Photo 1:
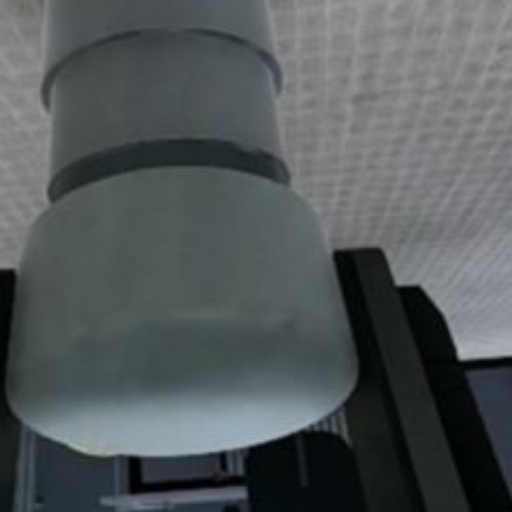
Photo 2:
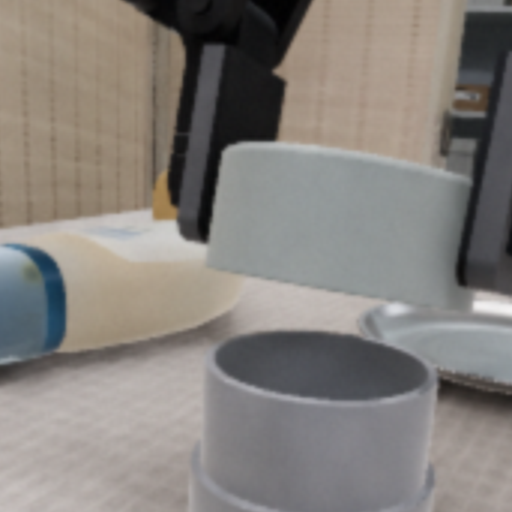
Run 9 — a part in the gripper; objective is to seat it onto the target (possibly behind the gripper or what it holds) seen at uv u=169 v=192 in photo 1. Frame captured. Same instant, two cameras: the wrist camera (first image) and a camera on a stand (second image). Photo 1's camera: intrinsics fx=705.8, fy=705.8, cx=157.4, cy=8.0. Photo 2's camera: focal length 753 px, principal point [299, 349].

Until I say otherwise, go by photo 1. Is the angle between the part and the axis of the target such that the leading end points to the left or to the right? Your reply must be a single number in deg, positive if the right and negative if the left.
0.0
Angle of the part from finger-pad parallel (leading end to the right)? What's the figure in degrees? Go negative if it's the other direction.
0.0
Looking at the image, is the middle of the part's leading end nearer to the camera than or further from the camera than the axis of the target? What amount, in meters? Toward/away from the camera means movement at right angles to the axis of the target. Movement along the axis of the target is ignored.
0.0046 m nearer
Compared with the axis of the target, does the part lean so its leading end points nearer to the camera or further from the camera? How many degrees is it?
12.3° further
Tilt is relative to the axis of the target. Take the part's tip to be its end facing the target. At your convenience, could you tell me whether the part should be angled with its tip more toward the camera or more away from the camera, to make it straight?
Toward
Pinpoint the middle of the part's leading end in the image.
[173, 257]
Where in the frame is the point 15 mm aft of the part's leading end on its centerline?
[180, 347]
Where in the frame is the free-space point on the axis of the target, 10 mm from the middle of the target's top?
[173, 246]
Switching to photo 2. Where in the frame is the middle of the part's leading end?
[337, 289]
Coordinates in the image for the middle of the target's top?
[321, 361]
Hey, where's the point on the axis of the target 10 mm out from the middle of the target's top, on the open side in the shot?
[325, 311]
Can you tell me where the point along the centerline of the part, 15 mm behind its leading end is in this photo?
[350, 211]
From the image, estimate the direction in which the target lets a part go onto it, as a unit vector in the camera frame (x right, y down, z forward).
[-0.07, 0.95, 0.29]
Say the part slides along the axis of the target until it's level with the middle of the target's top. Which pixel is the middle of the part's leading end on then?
[331, 356]
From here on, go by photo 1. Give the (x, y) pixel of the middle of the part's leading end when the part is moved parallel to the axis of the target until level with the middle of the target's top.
[168, 183]
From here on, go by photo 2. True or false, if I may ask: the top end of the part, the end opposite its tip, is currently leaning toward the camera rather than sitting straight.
False
